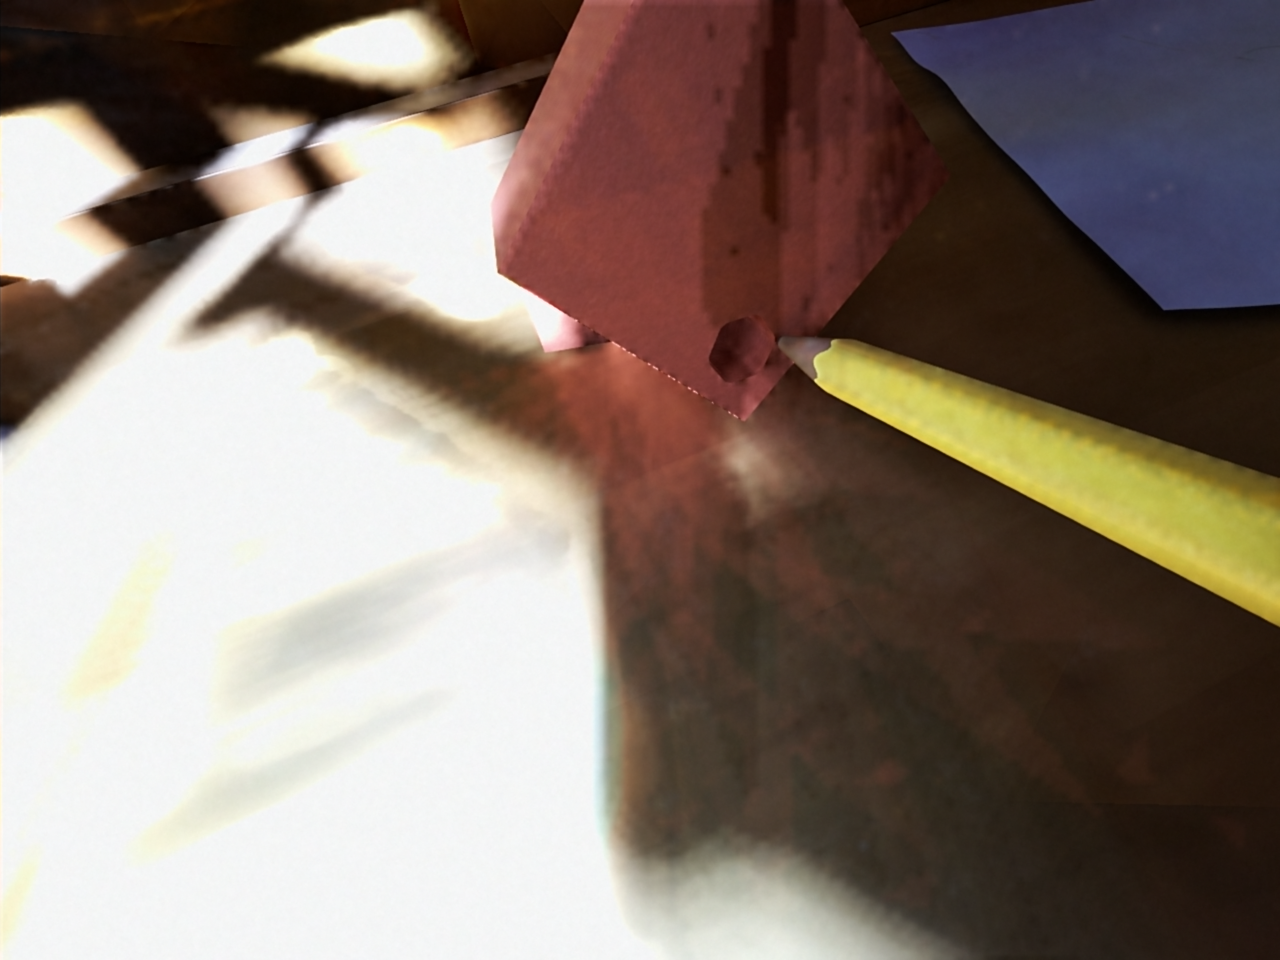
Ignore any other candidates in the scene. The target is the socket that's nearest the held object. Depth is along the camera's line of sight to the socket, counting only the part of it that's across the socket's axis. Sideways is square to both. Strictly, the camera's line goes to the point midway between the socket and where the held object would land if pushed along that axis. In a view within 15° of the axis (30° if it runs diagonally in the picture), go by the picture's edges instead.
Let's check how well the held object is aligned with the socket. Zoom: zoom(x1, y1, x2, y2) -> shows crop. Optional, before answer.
zoom(660, 190, 950, 480)
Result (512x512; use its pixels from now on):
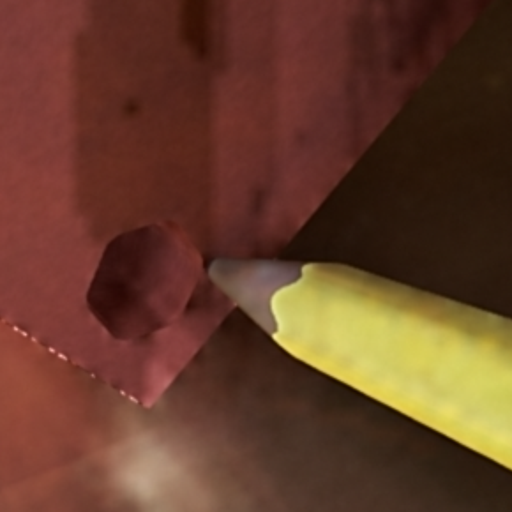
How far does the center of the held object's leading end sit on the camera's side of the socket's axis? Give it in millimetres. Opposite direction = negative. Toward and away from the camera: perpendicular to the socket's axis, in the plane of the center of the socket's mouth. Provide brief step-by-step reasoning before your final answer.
Leading end at (211, 266), socket at (144, 282)
Gap along the axis ≈ 1.0 mm
Pushed straight in, it lands at (206, 262)
Its miss has a component of 34.5 px farther from the camera
Scale that way ≈ 8.43 px/mm
Offset = 34.5 / 8.43 = 4.1 mm
So: -4.1
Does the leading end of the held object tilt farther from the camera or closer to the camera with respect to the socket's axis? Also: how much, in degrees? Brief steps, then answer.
Leading end at (211, 266)
20 mm back along its center line: (345, 323)
If it were straight, that would be at (339, 363)
The difference has a component of 20.8 px closer to the camera
At about 9.19 px/mm, that's 20.8 / 9.19 = 2.3 mm
Its tail end leans asin(2.3 / 20) = 7° that way, so its leading end points farther from the camera
So: Farther, 7°
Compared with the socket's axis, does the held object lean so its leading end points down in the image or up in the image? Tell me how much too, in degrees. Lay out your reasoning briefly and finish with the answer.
Leading end at (211, 266)
20 mm back along its center line: (345, 323)
If it were straight, that would be at (339, 363)
The difference has a component of 34.3 px up in the image
At about 14.6 px/mm, that's 34.3 / 14.6 = 2.3 mm
Its tail end leans asin(2.3 / 20) = 7° that way, so its leading end points down in the image
So: Down, 7°
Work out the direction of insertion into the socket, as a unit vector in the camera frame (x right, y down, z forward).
[-0.26, -0.60, 0.76]
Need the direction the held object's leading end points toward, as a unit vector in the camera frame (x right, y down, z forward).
[-0.24, -0.47, 0.85]
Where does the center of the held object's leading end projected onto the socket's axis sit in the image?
(149, 286)
